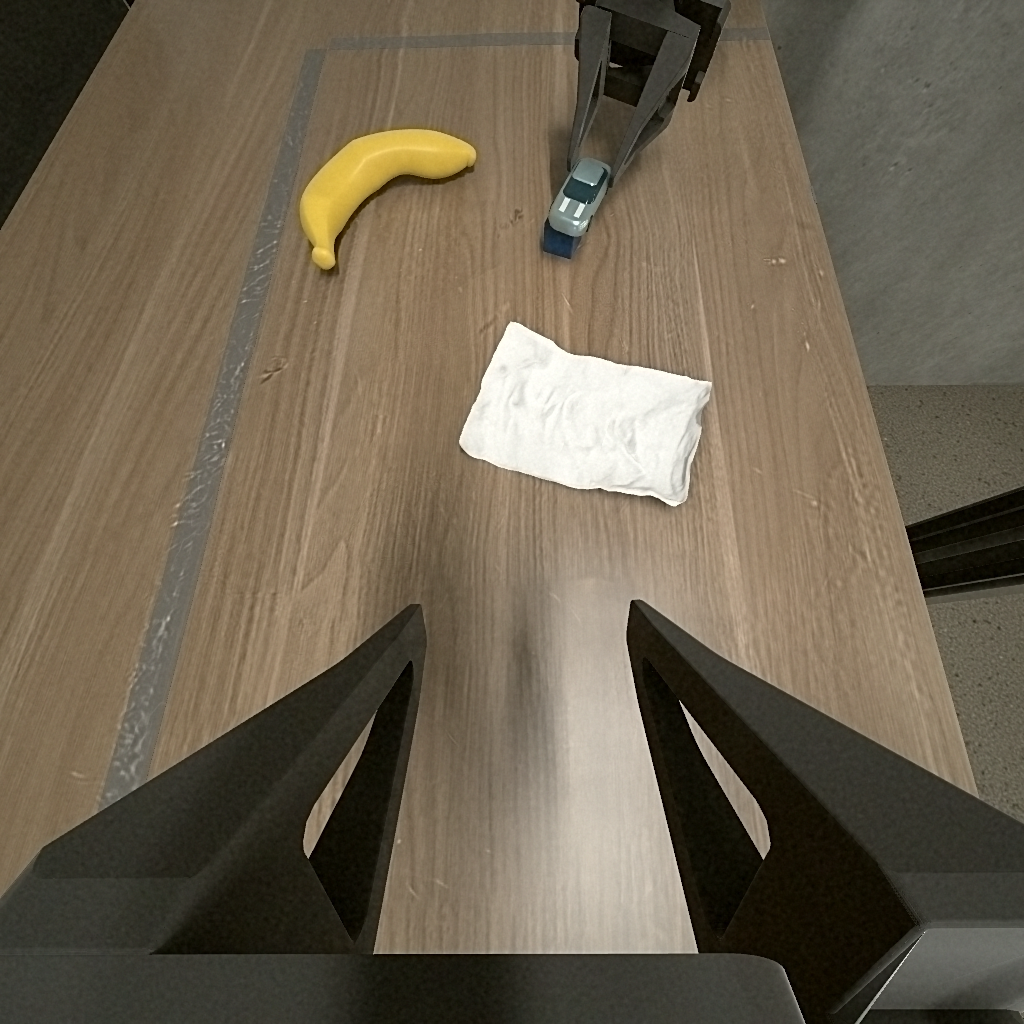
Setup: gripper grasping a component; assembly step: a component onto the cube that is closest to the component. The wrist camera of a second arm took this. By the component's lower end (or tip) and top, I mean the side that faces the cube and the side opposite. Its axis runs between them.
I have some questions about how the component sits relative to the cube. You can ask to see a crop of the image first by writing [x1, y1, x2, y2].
[510, 130, 630, 250]
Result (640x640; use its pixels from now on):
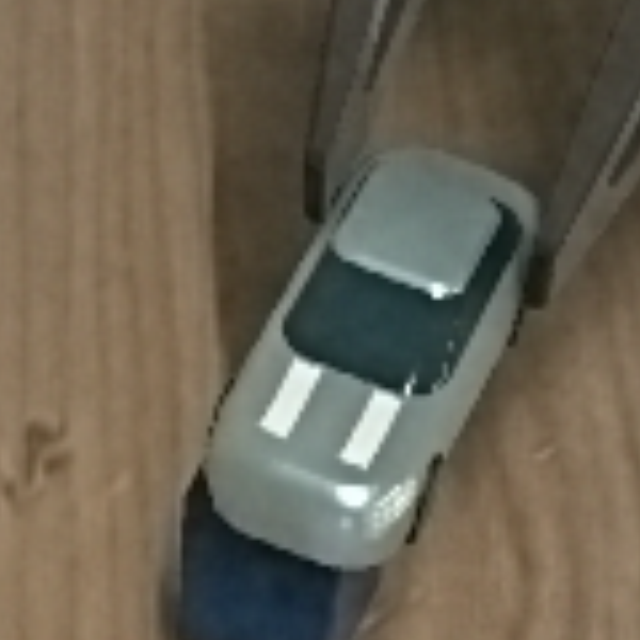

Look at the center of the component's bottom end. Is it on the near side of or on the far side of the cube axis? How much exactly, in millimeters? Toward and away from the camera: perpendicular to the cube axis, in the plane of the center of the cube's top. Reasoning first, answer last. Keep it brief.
Lower end at [368, 400], cube at [293, 458]
Gap along the axis ≈ 3.5 mm
Pushed straight on, it lands at [365, 424]
Its miss has a component of 38.3 px to the far side
Scale that way ≈ 4.86 px/mm
Offset = 38.3 / 4.86 = 7.9 mm
Answer: Far side, 7.9 mm

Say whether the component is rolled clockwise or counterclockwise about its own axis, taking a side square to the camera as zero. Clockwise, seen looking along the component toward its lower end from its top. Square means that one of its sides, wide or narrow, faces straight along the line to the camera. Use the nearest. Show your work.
Across its lower end, its midline runs from [267, 360] to [471, 439]
Square to the camera, that would run from [261, 376] to [476, 423]
So it's rolled about 12° clockwise
Answer: Clockwise

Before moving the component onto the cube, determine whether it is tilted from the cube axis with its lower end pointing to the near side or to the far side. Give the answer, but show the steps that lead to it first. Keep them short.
Lower end at [368, 400]
20 mm back along its center line: [399, 258]
If it were straight, that would be at [386, 253]
The difference has a component of 3.3 px to the near side
At about 5.01 px/mm, that's 3.3 / 5.01 = 0.7 mm
Its top leans asin(0.7 / 20) = 2° that way, so its lower end points to the far side
Answer: Far side

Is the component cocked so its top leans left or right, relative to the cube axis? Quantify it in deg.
Right, 6°

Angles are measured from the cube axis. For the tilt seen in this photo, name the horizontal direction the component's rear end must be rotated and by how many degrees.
Left, 6°

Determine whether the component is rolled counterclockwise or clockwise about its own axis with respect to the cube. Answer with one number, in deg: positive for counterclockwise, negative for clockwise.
0

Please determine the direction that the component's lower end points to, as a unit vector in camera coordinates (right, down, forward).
[-0.06, 0.28, 0.96]

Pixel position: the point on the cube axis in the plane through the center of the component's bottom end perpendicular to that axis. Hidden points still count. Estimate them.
[295, 434]
